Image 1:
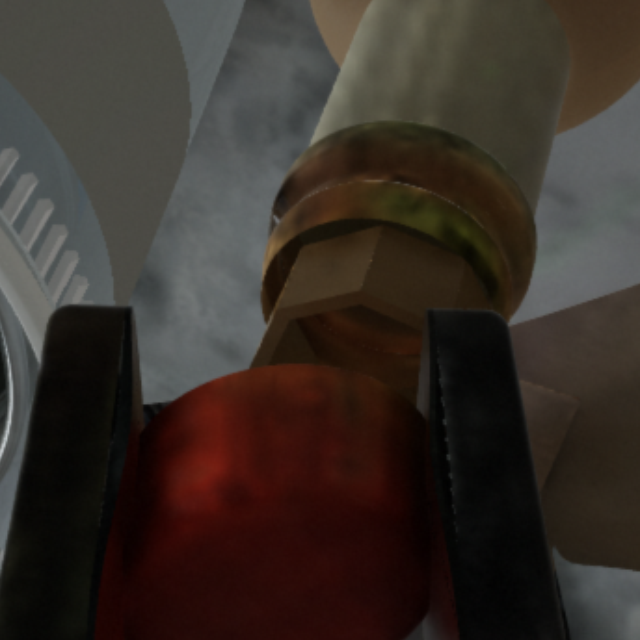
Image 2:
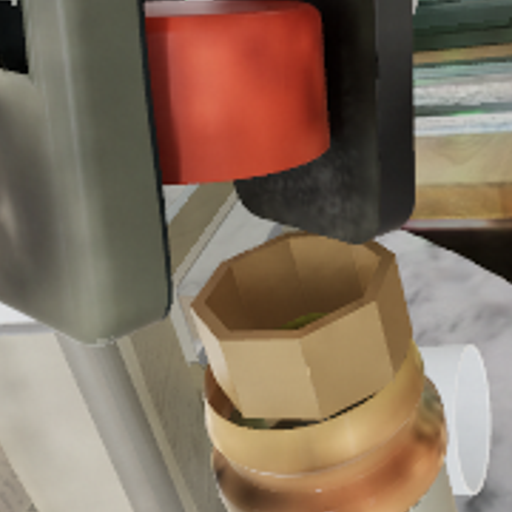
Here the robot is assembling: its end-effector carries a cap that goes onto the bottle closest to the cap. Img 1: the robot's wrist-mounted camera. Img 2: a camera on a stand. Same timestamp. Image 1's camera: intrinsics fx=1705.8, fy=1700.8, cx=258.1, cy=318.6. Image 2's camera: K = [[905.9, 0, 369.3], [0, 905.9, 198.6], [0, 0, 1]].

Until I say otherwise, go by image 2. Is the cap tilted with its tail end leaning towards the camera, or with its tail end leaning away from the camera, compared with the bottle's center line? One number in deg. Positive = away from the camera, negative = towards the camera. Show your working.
If it were straight, the cap would be seen about 70° from end-on
It's seen about 78° from end-on
Its tail end leans 78 - 70 = 8° away from the camera, so its leading end points towards the camera
So: 8

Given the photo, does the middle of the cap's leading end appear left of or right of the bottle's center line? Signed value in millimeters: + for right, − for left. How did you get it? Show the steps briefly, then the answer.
Leading end at [200, 151], bottle at [292, 279]
Gap along the axis ≈ 15.8 mm
Pushed straight on, it lands at [246, 292]
Its miss has a component of 48.4 px left
Scale that way ≈ 10.03 px/mm
Offset = 48.4 / 10.03 = 4.8 mm
So: -4.8

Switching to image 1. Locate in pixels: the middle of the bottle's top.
[364, 384]

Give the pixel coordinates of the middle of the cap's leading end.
[279, 473]

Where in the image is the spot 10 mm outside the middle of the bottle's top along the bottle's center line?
[339, 460]

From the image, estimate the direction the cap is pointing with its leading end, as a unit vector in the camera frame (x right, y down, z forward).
[-0.01, -0.64, 0.77]

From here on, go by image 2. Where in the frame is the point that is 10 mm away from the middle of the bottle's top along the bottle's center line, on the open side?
[267, 192]

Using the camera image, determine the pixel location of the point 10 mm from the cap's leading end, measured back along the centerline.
[192, 42]

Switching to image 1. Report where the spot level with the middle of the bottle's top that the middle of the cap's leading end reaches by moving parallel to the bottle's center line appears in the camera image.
[323, 352]

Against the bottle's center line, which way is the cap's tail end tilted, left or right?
right

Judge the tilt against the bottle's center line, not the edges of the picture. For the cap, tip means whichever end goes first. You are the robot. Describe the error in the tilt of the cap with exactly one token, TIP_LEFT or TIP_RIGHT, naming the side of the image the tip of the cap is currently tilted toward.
TIP_LEFT
